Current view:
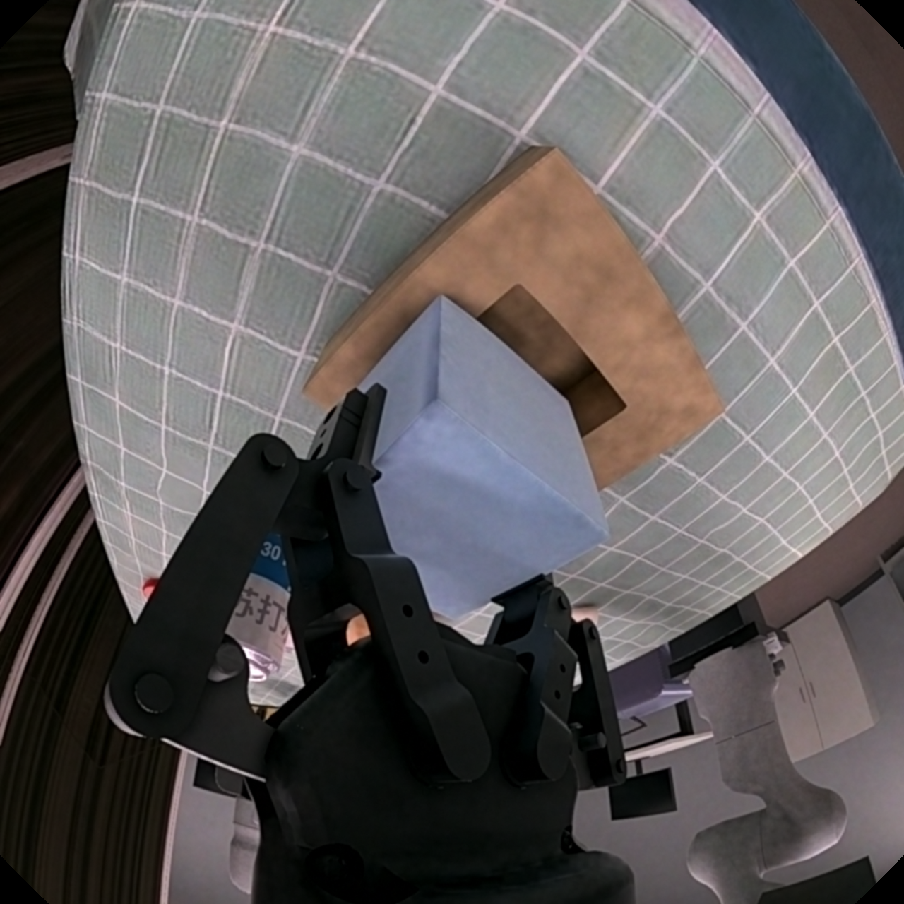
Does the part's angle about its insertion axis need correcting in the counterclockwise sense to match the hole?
No.
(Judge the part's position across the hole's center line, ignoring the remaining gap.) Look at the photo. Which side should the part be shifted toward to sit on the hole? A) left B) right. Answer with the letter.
B
